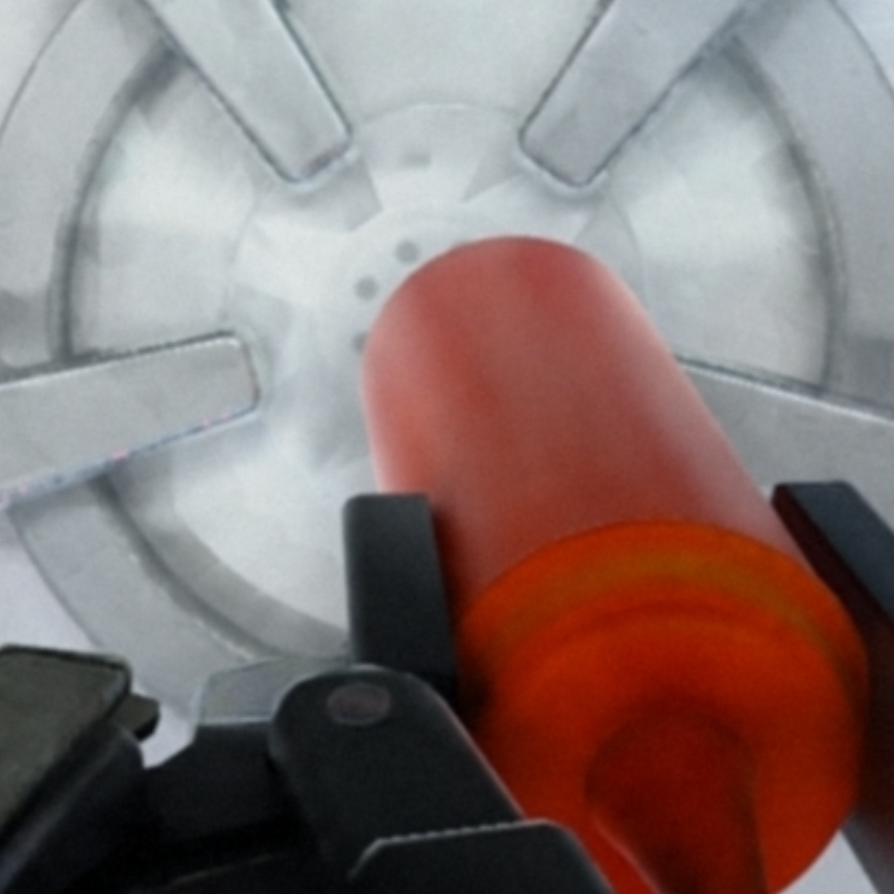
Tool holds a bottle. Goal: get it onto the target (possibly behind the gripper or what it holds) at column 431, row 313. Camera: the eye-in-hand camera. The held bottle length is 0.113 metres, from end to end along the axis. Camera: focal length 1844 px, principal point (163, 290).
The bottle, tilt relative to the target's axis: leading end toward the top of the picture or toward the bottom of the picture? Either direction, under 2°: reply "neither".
Up
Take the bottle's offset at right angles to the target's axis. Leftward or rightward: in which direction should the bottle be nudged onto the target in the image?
Leftward
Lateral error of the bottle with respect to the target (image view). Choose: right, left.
Right
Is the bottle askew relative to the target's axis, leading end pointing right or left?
Left
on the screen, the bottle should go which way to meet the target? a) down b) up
b
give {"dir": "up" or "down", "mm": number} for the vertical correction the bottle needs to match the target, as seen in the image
{"dir": "up", "mm": 7}
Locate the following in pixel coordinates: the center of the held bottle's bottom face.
(506, 373)
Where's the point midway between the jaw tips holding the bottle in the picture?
(591, 585)
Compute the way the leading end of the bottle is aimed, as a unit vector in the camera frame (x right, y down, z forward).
[0.05, -0.28, 0.96]
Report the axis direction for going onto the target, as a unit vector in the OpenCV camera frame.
[0.18, 0.00, 0.98]
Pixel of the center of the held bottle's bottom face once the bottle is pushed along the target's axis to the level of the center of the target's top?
(506, 366)
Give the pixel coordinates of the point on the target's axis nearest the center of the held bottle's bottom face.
(426, 315)
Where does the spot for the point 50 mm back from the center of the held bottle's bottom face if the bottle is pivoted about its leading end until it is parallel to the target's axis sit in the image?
(508, 398)
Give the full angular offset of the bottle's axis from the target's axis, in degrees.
17.8°
